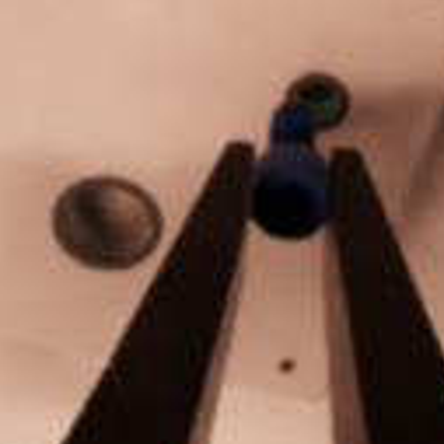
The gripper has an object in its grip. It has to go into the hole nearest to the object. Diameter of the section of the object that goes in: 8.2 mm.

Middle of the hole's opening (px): (316, 103)
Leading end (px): (292, 121)
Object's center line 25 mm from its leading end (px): (291, 195)
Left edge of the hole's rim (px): (293, 104)
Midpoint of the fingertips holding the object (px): (284, 158)
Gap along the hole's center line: 3 mm
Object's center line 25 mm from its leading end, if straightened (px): (291, 195)
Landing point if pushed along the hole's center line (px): (292, 115)
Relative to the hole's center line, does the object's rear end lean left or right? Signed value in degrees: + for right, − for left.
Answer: 0
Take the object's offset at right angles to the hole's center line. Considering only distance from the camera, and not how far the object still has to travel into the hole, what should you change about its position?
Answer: Move it closer to the camera
